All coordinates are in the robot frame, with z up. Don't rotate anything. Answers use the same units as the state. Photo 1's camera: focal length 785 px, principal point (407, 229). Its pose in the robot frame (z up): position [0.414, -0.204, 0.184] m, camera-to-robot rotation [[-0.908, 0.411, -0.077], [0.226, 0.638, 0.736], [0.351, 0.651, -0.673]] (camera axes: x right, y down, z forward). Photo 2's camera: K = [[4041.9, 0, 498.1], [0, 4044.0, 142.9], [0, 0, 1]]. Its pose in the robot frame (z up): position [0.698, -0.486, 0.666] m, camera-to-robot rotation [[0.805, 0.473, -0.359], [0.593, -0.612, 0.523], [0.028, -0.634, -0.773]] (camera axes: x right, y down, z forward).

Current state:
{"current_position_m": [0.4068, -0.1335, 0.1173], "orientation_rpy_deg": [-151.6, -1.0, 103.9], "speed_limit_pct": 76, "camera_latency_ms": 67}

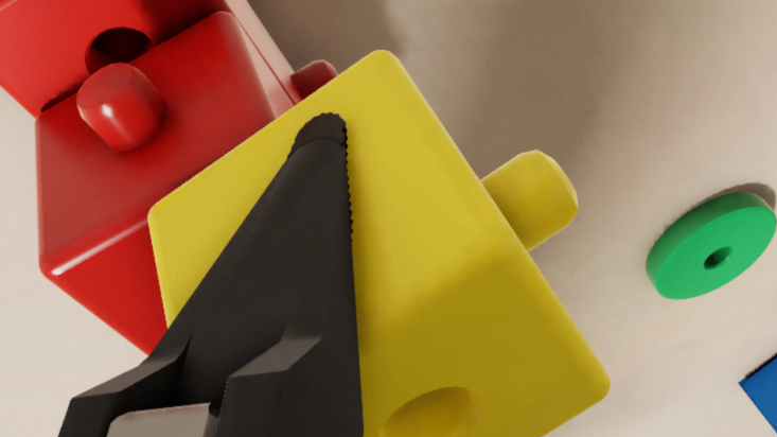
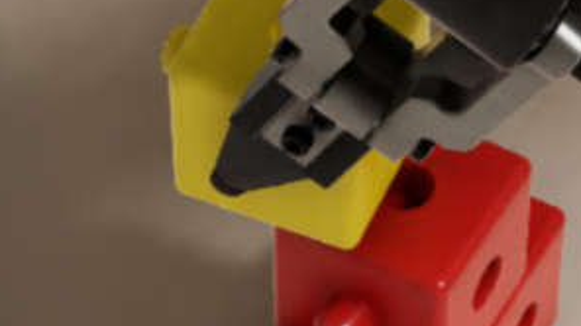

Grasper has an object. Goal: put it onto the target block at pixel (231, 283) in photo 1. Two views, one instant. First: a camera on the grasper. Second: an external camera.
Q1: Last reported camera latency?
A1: 67 ms
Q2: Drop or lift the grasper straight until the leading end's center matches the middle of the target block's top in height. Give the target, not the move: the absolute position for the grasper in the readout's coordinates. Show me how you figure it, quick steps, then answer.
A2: Now at [0.4068, -0.1335, 0.1173]
Move by [0.0000, 0.0000, -0.0017]
x: 0.4068 + 0.0000 = 0.4068
y: -0.1335 + 0.0000 = -0.1335
z: 0.1173 - 0.0017 = 0.1156
=> [0.4068, -0.1335, 0.1156]
